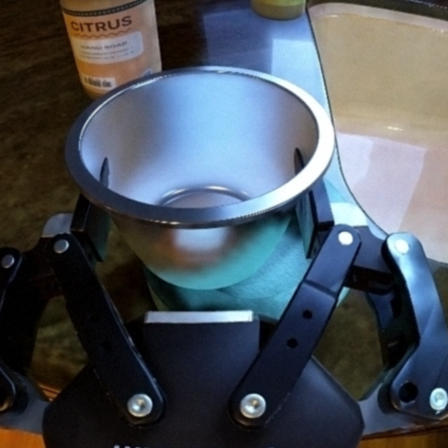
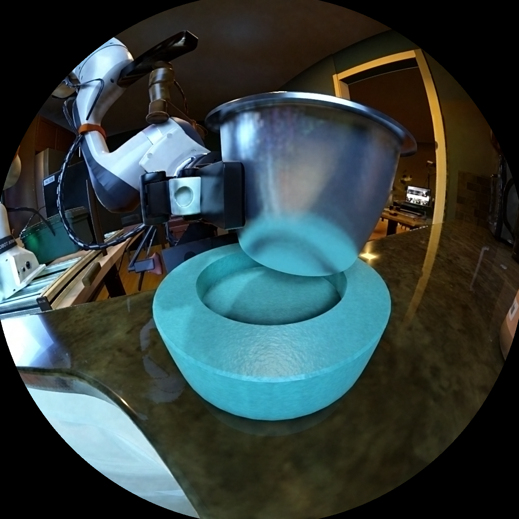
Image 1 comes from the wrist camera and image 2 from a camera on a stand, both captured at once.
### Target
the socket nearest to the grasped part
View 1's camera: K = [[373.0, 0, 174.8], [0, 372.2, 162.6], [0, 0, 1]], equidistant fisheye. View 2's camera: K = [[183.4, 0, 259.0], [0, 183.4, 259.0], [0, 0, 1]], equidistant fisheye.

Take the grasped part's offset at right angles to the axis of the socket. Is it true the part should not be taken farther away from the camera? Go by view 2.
Yes

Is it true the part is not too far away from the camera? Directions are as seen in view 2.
No

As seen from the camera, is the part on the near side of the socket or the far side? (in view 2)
far

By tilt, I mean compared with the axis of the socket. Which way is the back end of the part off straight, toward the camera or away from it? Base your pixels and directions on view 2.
Toward the camera, by 6°.

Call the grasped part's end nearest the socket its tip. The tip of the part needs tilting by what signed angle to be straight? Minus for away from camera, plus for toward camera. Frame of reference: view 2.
+6°

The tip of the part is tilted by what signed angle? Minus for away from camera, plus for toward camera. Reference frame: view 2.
-6°

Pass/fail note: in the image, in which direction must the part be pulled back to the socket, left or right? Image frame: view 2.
Left

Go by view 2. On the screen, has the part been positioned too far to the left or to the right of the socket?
It has been positioned too far to the right.

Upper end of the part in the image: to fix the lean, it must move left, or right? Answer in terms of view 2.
left

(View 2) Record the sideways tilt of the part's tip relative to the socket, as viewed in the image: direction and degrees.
Left, 7°
